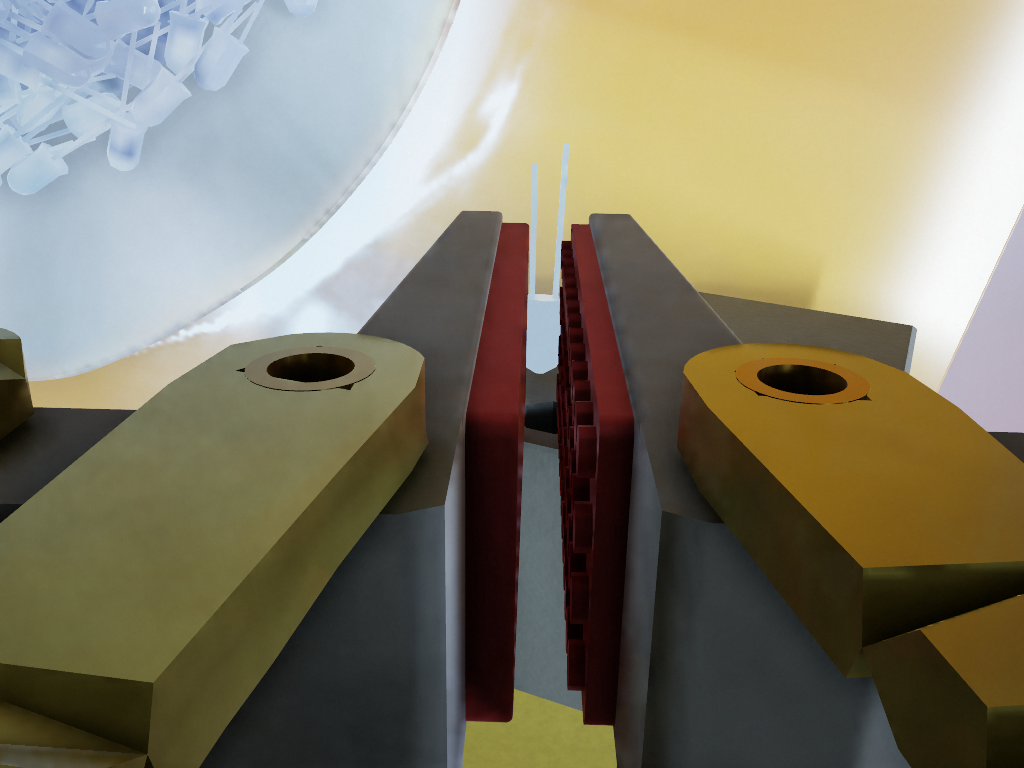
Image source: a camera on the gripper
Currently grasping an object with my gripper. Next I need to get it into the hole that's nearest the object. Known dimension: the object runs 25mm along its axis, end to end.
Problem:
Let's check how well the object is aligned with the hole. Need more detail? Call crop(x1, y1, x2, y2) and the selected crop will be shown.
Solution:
crop(310, 150, 750, 590)
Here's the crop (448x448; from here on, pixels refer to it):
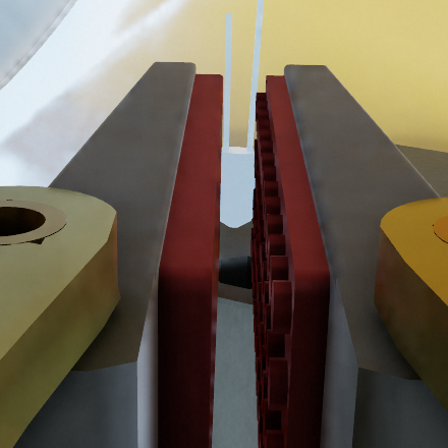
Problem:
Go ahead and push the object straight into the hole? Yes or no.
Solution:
No. Tilt the object's back end 11 deg toward the viewer, pivoting on its leading end. Shift the object 2 mm to the right and 6 mm away from the viewer. Then guide it straight in.
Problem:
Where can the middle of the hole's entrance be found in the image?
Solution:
(248, 271)
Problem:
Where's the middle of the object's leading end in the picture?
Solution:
(233, 226)
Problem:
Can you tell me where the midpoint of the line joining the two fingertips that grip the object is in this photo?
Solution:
(237, 173)
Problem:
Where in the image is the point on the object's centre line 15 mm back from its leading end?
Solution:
(241, 90)
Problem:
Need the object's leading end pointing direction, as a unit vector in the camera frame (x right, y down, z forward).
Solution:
[-0.05, 0.97, 0.22]
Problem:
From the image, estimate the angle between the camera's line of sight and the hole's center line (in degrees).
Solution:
65
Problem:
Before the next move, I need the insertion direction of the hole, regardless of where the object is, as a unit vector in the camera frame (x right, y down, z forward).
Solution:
[-0.03, 0.92, 0.40]
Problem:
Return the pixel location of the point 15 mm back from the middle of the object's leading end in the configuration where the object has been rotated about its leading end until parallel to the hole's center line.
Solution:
(240, 94)
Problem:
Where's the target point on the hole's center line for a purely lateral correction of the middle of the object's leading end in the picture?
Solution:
(251, 206)
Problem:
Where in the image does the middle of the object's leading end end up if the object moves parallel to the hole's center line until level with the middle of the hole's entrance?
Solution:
(230, 294)
